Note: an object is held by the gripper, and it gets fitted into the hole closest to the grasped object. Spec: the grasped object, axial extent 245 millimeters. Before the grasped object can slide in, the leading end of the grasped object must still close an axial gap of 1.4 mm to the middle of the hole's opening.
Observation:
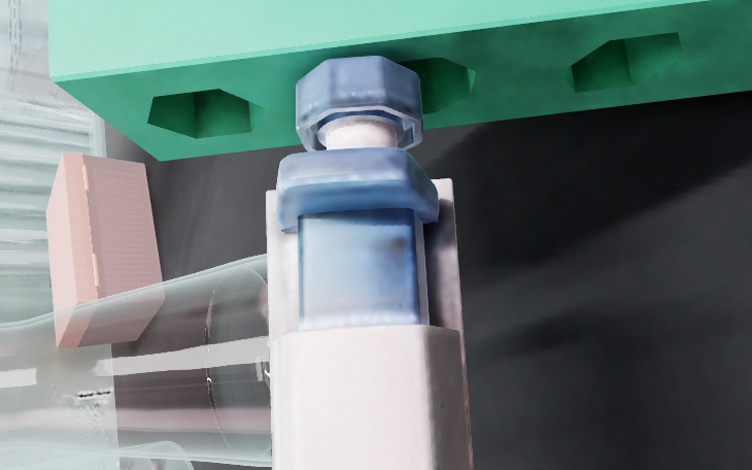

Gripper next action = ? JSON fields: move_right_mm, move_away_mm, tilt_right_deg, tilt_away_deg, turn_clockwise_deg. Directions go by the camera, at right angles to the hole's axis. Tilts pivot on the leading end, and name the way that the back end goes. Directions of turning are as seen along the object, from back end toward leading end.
{"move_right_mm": 7.8, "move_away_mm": 5.9, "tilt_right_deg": 3, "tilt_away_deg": 4, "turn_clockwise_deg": 0}
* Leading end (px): (359, 88)
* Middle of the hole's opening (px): (412, 90)
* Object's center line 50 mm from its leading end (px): (375, 448)
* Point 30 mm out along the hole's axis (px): (435, 282)
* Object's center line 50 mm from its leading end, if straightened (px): (397, 443)
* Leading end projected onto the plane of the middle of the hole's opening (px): (358, 79)
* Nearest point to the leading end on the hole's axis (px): (413, 99)
